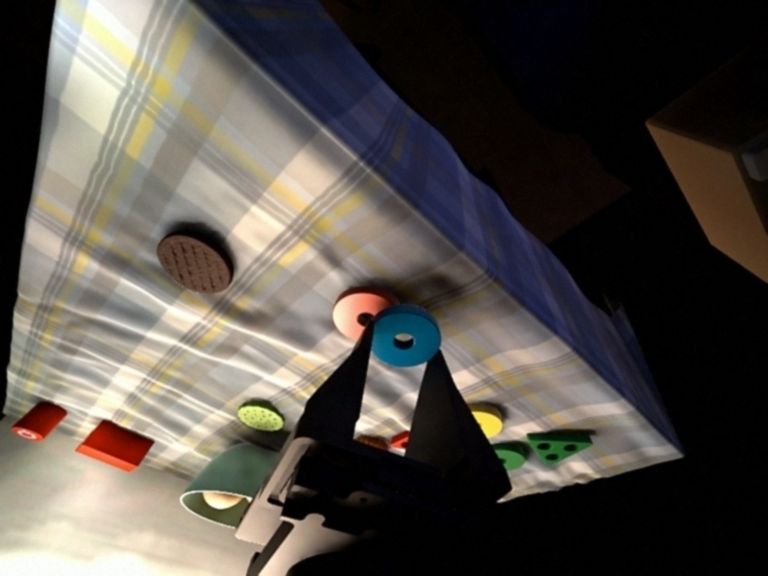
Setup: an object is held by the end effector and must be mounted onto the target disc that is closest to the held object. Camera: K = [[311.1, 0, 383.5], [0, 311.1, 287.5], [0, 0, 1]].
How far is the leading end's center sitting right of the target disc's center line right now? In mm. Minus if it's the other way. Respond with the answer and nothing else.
+24
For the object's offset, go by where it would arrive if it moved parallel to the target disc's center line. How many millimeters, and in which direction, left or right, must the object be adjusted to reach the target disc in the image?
24 mm, left
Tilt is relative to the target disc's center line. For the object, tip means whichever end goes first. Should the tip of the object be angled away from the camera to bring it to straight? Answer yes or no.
no
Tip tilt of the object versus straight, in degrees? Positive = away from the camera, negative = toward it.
+5°
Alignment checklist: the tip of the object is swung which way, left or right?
left
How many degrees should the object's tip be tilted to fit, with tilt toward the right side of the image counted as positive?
2°
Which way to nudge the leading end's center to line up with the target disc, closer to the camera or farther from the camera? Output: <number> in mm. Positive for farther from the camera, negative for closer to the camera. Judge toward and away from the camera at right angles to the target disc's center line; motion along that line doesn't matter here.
-1
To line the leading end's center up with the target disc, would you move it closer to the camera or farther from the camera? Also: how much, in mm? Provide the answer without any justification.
Closer, 1 mm
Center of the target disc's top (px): (366, 320)
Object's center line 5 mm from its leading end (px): (403, 338)
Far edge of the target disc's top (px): (364, 343)
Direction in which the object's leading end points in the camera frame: [0.06, -0.55, 0.83]
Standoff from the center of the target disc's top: 6 mm
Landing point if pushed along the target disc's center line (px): (404, 325)
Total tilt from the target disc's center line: 5°
